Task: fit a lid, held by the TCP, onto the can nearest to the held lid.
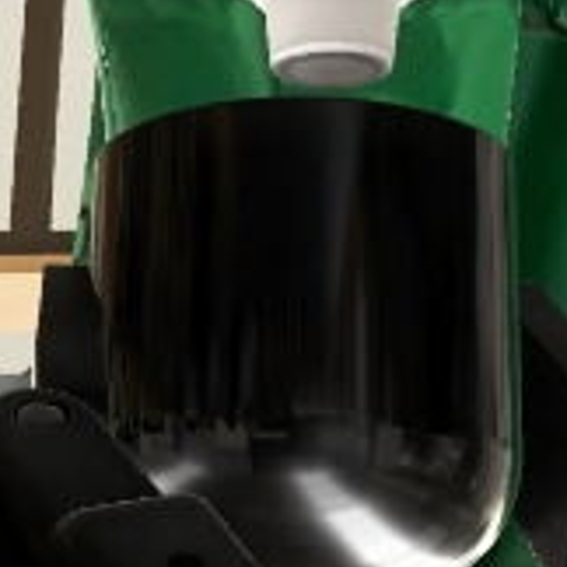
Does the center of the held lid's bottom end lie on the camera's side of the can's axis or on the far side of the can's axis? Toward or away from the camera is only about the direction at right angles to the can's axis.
far side

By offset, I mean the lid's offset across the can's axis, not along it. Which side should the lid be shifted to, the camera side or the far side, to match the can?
The camera side, 3 mm.

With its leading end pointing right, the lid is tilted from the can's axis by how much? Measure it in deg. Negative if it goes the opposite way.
0

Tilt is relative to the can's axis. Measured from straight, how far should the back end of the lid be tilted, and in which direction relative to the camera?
5°, away from the camera

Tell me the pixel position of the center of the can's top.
(330, 71)

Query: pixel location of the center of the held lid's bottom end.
(298, 177)

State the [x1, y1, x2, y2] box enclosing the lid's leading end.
[94, 94, 514, 238]

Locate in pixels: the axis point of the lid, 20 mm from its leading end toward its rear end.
(297, 327)

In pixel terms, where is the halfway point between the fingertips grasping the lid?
(277, 326)

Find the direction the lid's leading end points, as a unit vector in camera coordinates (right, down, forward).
[0.06, -0.95, 0.31]

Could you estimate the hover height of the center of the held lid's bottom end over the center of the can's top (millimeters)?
13

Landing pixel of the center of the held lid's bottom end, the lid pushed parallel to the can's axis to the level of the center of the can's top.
(300, 80)

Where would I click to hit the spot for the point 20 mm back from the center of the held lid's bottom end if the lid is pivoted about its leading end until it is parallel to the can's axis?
(296, 329)
